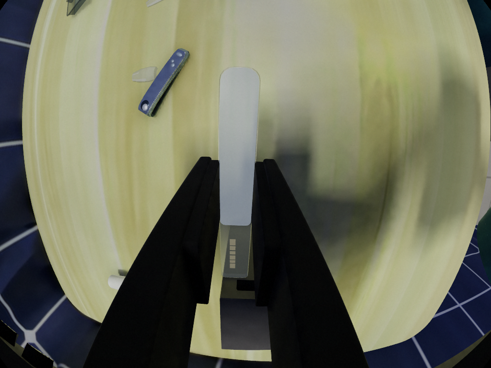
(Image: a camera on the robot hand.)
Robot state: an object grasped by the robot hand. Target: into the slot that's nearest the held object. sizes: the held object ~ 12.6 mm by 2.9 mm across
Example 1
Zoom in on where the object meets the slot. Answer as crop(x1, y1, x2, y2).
crop(180, 180, 310, 310)
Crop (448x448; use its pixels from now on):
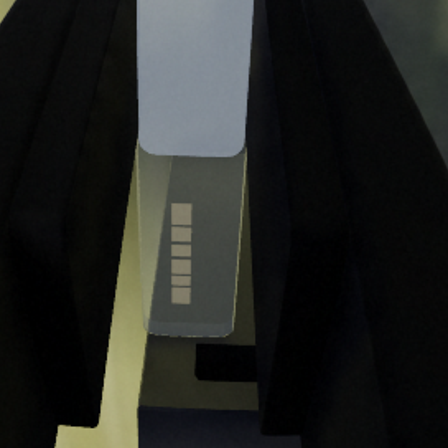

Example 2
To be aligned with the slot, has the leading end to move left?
No

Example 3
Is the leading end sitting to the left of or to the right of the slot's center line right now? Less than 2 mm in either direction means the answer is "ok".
Left

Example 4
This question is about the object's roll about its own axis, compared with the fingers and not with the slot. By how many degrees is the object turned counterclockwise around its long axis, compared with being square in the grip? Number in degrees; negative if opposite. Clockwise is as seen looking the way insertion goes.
0

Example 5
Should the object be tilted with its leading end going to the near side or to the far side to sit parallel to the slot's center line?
Near side

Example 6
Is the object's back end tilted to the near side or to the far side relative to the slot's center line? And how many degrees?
11° to the near side

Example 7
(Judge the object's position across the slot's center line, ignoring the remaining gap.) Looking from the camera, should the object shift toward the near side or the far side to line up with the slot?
Near side
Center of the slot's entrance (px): (259, 363)
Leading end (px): (188, 330)
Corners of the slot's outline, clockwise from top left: (195, 343), (319, 345), (326, 382), (194, 380)
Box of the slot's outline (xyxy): [194, 343, 326, 382]

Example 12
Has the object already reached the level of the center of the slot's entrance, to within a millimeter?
Yes
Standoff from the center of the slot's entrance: 0.7 mm
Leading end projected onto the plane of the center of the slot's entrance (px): (188, 333)
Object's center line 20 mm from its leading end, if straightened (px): (192, 211)
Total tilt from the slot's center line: 11°
